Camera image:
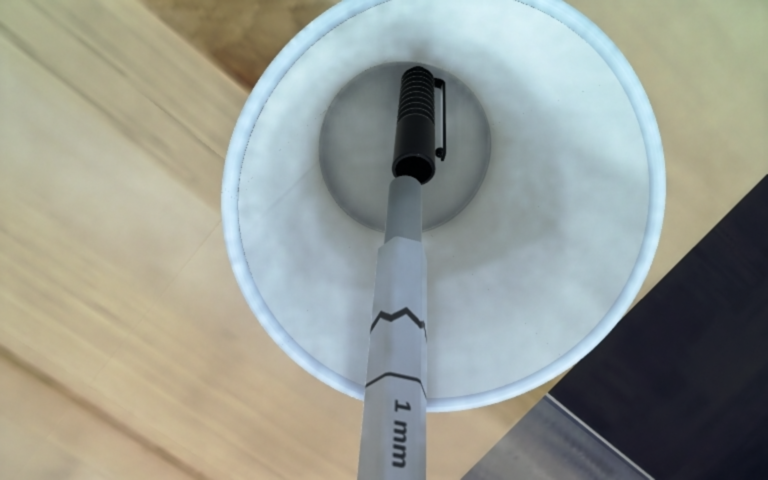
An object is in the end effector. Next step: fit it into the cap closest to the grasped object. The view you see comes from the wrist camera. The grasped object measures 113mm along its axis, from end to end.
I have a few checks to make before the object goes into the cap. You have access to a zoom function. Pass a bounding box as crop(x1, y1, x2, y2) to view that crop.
crop(300, 110, 510, 320)
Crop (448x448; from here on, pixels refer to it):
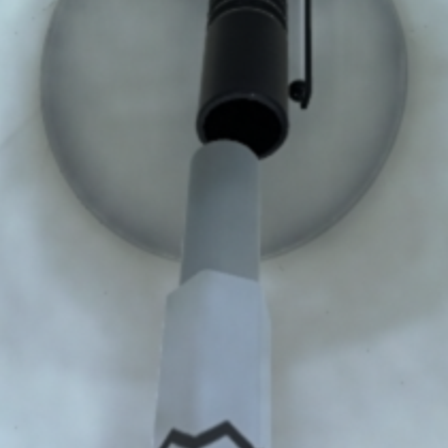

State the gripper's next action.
Swing the object's back end 8.3° away from the camera, pivoting on its leading end. Shift the object 2 mm right and 3 mm away from the camera. Then slide it straight in.
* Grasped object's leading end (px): (224,170)
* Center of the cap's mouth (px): (242,129)
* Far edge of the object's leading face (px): (223,199)
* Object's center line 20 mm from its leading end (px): (219,271)
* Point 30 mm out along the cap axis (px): (234,297)
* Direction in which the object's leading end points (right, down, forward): [0.05, -0.63, 0.77]
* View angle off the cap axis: 40.6°
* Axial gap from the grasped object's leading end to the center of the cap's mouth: 12 mm
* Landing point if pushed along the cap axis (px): (228,109)
